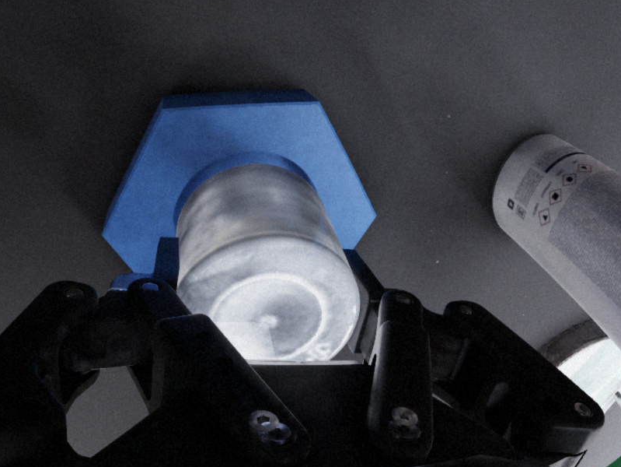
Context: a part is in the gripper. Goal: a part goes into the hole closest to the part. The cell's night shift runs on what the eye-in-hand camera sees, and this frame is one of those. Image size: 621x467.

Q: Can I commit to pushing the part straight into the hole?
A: Not yet. Tilt the part's tail end 3.6 degrees right, pivoting on its leading end. Then guide it straight in.
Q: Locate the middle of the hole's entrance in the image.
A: [244, 226]
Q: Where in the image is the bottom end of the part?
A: [248, 238]
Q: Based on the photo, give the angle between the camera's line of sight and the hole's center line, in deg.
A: 30.1 degrees
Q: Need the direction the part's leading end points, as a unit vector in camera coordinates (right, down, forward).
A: [0.01, -0.49, 0.87]
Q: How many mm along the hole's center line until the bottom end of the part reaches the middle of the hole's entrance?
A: 9.9 mm
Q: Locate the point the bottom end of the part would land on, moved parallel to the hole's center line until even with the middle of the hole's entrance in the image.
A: [244, 226]
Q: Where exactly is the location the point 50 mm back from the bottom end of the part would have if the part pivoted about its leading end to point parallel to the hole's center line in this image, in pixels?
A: [271, 322]
